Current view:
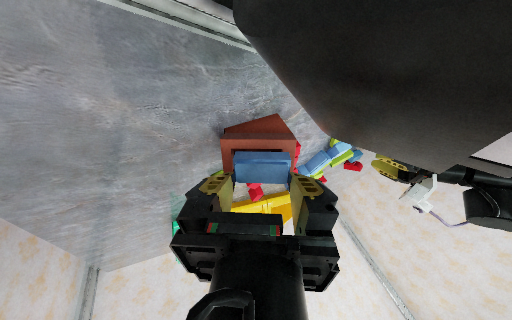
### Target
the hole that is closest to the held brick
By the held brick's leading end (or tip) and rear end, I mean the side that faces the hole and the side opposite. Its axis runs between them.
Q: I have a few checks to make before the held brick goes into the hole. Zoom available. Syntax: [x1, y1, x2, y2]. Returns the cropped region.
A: [230, 110, 360, 240]
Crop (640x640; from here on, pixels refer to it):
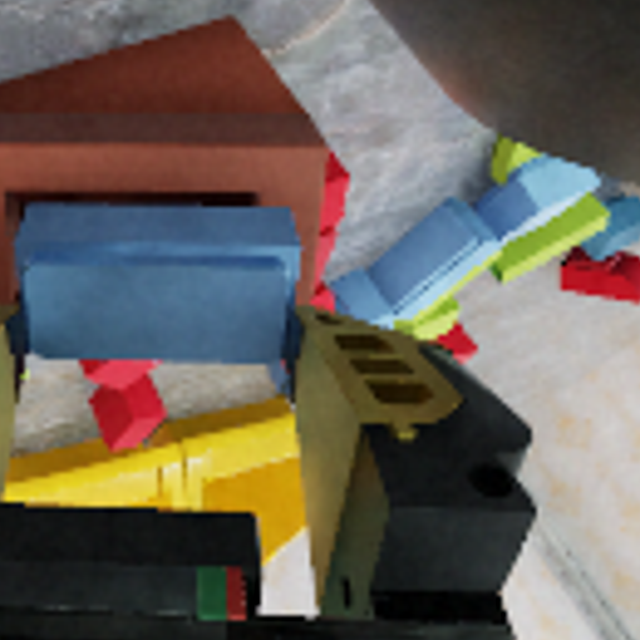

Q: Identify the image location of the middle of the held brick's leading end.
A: (157, 260)

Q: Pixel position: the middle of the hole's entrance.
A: (131, 250)

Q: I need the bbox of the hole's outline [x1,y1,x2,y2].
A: [3, 189, 261, 307]

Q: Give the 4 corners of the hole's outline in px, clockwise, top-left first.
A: (3, 189), (261, 192), (253, 307), (12, 302)

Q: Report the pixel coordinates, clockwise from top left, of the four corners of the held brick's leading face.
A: (28, 203), (290, 206), (279, 314), (37, 309)

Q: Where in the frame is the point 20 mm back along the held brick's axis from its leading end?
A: (155, 305)

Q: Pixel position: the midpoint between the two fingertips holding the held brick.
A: (157, 301)

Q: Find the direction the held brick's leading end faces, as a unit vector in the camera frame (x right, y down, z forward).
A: [0.06, -0.50, 0.87]

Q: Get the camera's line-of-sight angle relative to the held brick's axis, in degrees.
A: 31 degrees

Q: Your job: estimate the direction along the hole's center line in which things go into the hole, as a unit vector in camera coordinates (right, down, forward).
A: [0.05, -0.42, 0.91]

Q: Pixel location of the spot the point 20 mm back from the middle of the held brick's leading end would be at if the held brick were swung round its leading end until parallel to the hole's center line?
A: (156, 298)

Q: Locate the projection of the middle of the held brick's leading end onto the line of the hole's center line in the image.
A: (130, 258)

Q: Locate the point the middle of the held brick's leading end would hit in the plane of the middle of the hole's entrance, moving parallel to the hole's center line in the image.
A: (158, 252)

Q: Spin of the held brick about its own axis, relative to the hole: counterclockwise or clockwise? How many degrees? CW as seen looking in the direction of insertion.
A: 0 degrees
